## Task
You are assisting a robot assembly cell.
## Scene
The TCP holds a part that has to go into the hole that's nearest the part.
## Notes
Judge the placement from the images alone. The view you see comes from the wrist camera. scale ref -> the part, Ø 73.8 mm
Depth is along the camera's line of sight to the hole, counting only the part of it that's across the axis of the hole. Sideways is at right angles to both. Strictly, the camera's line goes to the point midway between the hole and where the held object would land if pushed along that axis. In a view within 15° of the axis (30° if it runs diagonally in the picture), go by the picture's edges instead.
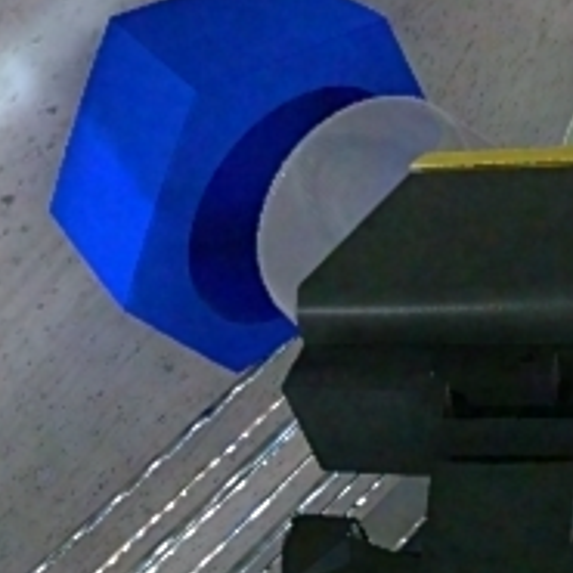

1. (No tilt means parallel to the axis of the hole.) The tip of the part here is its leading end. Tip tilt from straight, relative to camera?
15° away from the camera.
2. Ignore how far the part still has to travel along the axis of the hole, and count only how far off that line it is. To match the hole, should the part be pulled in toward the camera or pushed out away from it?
Pulled in
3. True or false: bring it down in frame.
True
